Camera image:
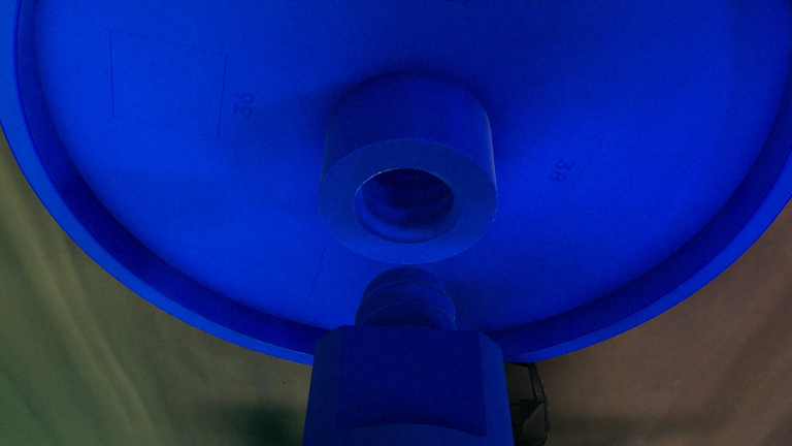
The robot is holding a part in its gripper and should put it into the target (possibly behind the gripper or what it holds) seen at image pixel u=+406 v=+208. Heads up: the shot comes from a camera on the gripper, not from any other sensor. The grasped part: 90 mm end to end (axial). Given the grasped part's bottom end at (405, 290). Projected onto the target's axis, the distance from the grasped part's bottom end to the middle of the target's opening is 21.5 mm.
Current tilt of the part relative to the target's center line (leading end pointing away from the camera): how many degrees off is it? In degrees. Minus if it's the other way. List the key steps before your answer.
If it were straight, the part would be seen about 53° from end-on
It's seen about 46° from end-on
Its back end leans 53 - 46 = 7° toward the camera, so its leading end points away from the camera
Answer: 7

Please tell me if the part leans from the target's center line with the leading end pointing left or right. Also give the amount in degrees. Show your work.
Leading end at (405, 290)
30 mm back along its center line: (405, 401)
If it were straight, that would be at (403, 411)
The difference has a component of 1.3 px right
At about 5.09 px/mm, that's 1.3 / 5.09 = 0.3 mm
Its back end leans asin(0.3 / 30) = 1° that way, so its leading end points left
Answer: Left, 1 degree

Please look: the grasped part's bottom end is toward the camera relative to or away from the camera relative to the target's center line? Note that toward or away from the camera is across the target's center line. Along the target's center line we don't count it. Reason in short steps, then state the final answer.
Leading end at (405, 290), target at (406, 208)
Gap along the axis ≈ 21.5 mm
Pushed straight in, it lands at (407, 221)
Its miss has a component of 12.7 px away from the camera
Scale that way ≈ 2.82 px/mm
Offset = 12.7 / 2.82 = 4.5 mm
Answer: Away
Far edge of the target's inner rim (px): (406, 243)
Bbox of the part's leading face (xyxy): [366, 262, 444, 317]
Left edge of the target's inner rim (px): (353, 207)
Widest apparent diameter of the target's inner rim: 107 px
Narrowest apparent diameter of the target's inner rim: 74 px
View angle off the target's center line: 46 degrees
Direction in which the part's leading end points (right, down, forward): [0.01, -0.65, 0.76]
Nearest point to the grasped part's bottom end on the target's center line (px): (405, 278)
